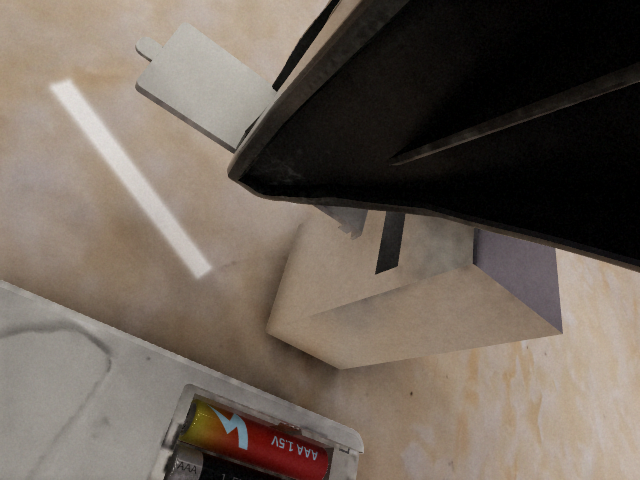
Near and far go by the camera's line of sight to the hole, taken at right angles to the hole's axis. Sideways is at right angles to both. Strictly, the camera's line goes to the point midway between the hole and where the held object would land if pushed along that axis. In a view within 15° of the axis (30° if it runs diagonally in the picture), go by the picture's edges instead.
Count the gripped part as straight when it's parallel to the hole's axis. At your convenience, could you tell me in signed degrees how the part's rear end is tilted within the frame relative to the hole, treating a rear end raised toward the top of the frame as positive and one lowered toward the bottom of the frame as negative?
-2.3°
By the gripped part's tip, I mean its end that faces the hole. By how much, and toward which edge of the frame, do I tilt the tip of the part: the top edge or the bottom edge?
2.3° toward the bottom edge
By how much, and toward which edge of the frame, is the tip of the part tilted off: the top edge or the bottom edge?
2.3° toward the top edge
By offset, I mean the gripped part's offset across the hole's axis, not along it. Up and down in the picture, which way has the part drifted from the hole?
Up
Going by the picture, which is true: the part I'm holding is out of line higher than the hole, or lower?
higher
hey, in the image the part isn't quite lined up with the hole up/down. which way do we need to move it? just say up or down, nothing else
down
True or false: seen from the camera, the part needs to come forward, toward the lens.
True
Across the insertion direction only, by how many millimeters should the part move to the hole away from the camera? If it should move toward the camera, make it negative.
-3 mm
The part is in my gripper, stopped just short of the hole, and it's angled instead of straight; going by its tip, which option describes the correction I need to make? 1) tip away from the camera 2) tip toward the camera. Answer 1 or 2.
1
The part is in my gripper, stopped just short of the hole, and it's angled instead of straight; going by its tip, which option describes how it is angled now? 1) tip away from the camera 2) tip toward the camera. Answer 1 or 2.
2
